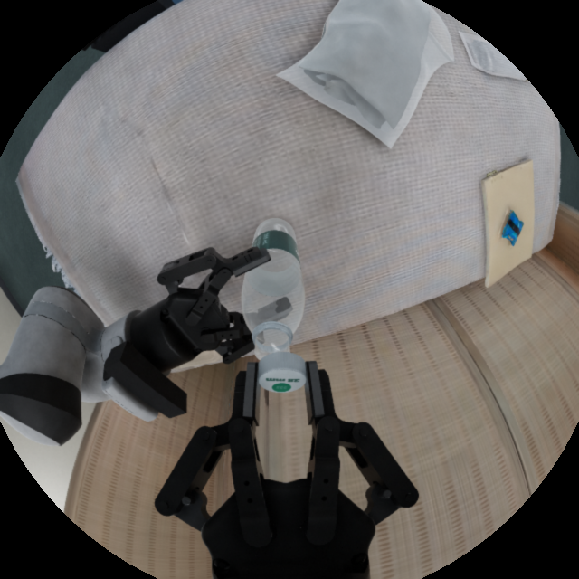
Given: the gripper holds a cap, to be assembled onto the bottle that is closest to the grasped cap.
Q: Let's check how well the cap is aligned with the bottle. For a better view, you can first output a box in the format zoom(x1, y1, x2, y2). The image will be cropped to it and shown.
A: zoom(220, 300, 330, 410)
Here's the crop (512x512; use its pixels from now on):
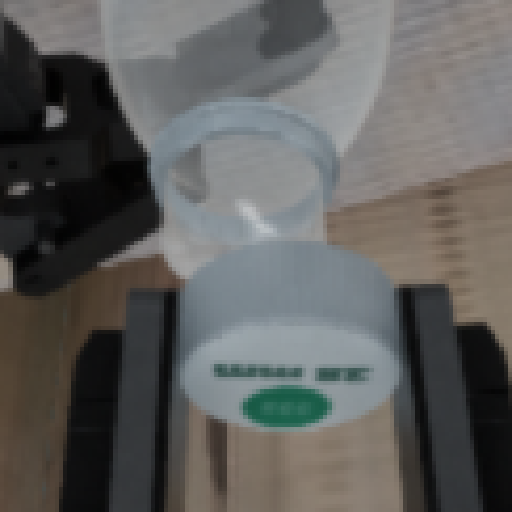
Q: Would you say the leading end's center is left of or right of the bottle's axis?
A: right
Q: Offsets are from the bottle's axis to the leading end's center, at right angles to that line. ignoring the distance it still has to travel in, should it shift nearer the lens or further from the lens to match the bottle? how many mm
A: further from the lens, 6 mm
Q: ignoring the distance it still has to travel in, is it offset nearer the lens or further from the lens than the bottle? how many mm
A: nearer the lens, 6 mm
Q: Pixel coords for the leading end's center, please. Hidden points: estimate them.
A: (288, 304)
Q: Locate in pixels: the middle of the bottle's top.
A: (243, 248)
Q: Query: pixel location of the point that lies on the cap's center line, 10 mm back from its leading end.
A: (290, 364)
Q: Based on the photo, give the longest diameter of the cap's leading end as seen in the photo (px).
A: 217 px
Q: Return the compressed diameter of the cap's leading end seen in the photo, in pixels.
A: 122 px
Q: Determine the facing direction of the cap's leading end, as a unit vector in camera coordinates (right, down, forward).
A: [-0.05, -0.58, 0.81]
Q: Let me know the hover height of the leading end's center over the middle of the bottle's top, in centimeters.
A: 1.5 cm
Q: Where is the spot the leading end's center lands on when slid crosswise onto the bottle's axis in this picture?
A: (242, 329)
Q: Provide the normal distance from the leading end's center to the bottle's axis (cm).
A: 0.9 cm
